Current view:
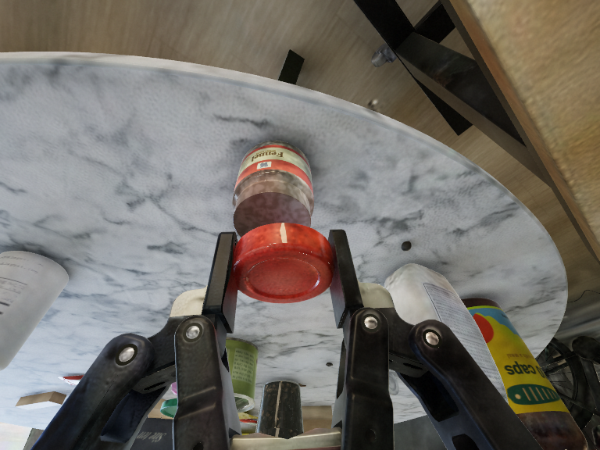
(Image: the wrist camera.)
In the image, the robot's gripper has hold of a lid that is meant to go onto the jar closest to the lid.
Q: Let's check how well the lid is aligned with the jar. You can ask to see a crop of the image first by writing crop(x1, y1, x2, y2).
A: crop(210, 130, 390, 310)
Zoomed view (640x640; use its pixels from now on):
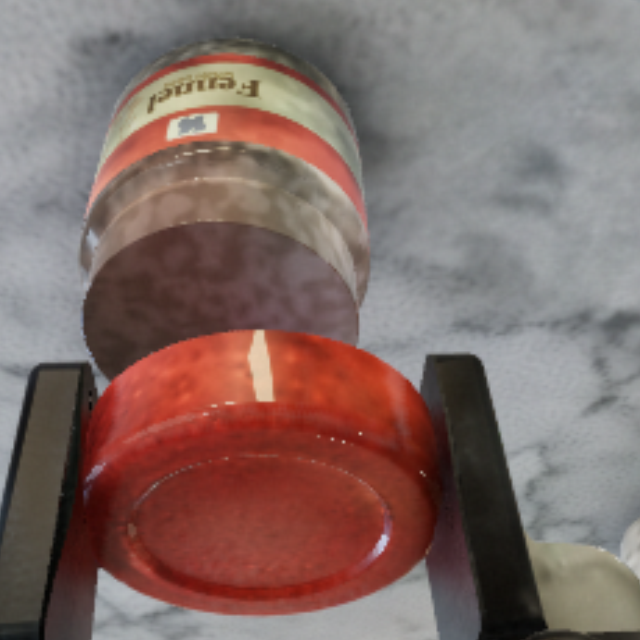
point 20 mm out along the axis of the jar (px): (215, 438)
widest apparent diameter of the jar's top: 280 px
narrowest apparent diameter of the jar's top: 203 px
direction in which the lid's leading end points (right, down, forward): [-0.04, -0.73, 0.69]
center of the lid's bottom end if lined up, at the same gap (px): (215, 447)
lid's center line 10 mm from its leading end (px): (262, 514)
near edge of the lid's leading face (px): (270, 328)
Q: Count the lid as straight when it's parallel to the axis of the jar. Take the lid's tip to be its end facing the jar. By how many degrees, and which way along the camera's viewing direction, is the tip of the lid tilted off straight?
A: 3° toward the camera
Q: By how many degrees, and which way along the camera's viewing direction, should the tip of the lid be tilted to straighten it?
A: 3° away from the camera
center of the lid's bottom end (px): (262, 447)
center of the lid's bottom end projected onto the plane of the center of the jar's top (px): (263, 334)
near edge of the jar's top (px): (223, 220)
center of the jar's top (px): (221, 333)
